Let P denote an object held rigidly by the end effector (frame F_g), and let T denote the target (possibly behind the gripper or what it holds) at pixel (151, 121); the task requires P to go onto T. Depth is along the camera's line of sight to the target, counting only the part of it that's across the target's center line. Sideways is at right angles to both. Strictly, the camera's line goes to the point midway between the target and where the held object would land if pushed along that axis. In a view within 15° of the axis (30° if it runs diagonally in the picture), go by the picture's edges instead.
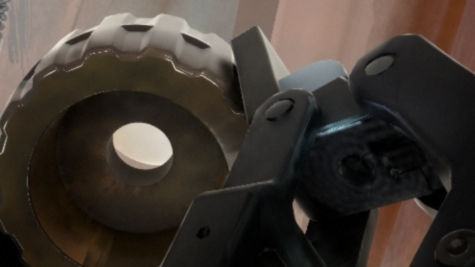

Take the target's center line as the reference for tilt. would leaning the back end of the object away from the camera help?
yes
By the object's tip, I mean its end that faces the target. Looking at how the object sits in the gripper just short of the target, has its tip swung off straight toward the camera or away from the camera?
Its tip has swung 5° away from the camera.
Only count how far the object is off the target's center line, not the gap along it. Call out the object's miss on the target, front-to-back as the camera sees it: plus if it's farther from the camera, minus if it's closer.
+2.5 mm
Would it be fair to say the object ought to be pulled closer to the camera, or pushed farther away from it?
pulled
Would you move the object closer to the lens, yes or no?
Yes
